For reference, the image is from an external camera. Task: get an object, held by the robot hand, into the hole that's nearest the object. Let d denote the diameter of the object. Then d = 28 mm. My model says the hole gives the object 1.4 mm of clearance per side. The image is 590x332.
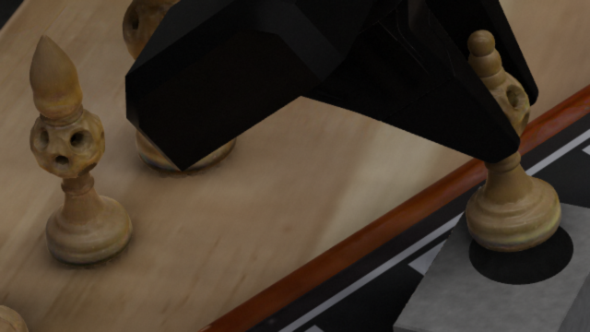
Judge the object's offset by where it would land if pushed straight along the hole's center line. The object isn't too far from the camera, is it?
Yes, it is.
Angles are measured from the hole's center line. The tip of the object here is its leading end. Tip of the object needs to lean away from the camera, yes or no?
Yes
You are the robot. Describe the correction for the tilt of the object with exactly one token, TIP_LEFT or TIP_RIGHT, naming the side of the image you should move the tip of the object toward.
TIP_LEFT
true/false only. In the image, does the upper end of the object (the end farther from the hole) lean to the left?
true
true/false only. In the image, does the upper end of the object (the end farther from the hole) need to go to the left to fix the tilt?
false
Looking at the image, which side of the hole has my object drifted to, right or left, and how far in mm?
Left, 0.9 mm
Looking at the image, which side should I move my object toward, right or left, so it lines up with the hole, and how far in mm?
Right, 0.9 mm
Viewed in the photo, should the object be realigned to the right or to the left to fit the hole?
Right
